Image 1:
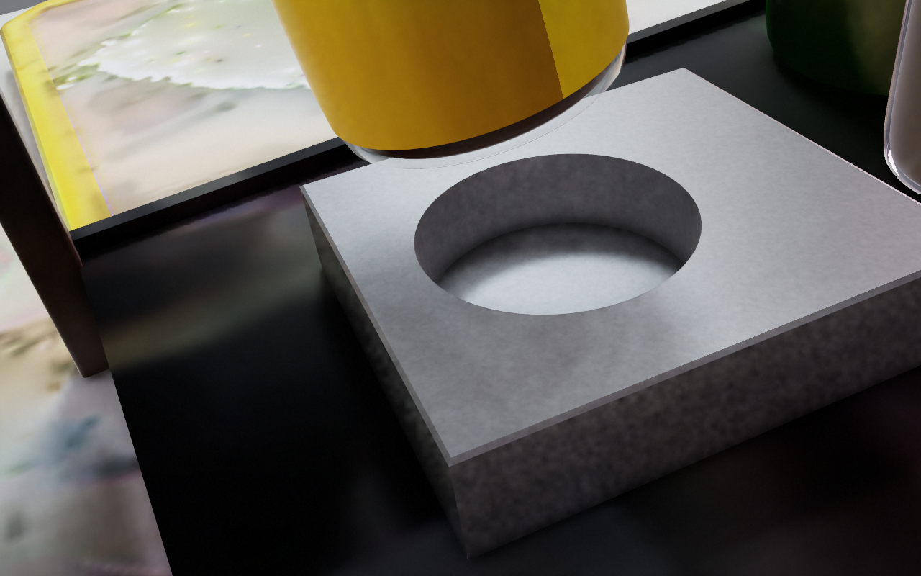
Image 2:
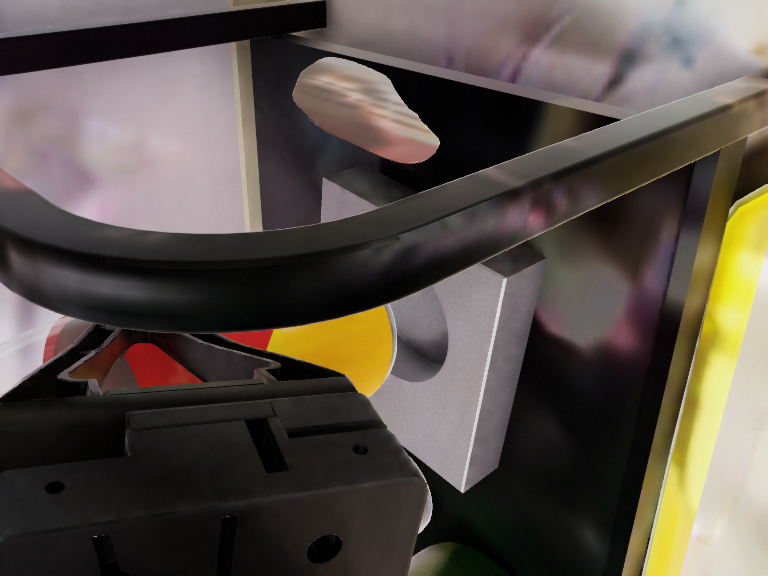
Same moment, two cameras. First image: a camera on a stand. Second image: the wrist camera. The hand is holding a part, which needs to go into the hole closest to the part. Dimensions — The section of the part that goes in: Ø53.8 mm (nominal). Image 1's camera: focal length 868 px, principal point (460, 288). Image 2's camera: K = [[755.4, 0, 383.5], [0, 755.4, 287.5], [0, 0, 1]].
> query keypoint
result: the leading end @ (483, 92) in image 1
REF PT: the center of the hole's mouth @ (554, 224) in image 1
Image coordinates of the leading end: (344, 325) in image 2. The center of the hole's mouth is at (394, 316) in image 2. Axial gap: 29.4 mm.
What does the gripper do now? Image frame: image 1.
Tilt the part's rear end 10.6 degrees right, pivoting on its leading end. Move the part 10.5 mm right and 1.2 mm away from the camera. Then push it straight in.

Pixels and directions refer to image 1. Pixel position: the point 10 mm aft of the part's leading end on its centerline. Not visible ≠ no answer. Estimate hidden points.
(465, 39)

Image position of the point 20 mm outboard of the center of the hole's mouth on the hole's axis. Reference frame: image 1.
(547, 131)

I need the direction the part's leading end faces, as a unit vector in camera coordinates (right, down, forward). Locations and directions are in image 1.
[0.31, 0.76, 0.57]

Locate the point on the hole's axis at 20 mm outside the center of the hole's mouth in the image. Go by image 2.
(356, 335)

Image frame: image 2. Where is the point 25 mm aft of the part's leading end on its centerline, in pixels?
(292, 343)

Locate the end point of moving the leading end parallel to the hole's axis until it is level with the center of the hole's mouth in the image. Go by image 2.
(402, 297)

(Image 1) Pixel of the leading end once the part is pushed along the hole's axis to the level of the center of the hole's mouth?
(500, 233)
